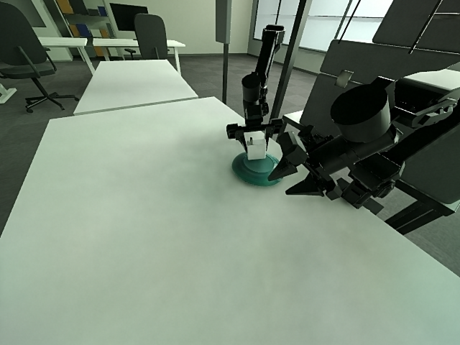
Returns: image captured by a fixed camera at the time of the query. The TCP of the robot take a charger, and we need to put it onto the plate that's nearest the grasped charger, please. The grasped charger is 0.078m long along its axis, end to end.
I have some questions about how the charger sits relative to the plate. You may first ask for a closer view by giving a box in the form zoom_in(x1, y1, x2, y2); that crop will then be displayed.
zoom_in(190, 110, 290, 210)
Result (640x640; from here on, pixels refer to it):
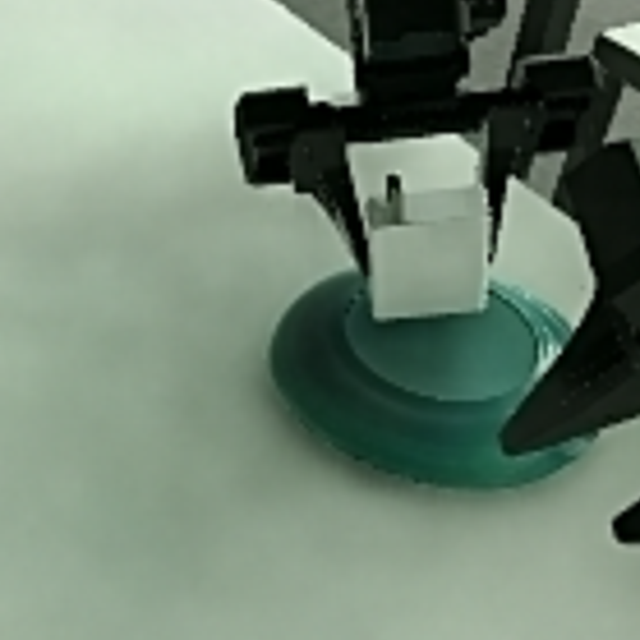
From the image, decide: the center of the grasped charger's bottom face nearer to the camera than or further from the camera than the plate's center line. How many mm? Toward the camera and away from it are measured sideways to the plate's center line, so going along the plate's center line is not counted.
Unclear from this view: probably between 7.0 mm further and 23.0 mm further. A closer look or another angle would help.
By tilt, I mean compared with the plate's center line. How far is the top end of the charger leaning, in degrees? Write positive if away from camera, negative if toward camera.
-6.4°
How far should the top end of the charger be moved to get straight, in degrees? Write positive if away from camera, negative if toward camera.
+6.4°
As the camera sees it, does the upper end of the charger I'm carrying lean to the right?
No
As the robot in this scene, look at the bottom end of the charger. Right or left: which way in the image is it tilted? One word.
right
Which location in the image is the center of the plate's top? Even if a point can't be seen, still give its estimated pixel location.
(438, 333)
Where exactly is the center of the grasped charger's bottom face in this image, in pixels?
(426, 299)
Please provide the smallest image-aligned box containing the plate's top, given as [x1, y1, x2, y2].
[332, 269, 546, 409]
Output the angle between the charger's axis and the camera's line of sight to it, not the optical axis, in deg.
47.1 deg
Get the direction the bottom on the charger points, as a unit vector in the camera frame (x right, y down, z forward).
[0.12, 0.66, 0.74]
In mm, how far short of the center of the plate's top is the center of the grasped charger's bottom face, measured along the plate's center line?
Hard to tell from this far: about 0 to 21 mm. A closer look would help.
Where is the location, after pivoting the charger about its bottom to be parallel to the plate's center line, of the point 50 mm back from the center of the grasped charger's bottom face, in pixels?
(444, 220)
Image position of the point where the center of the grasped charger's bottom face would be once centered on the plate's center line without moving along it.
(441, 320)
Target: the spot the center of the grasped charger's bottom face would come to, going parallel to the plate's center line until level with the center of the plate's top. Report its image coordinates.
(423, 312)
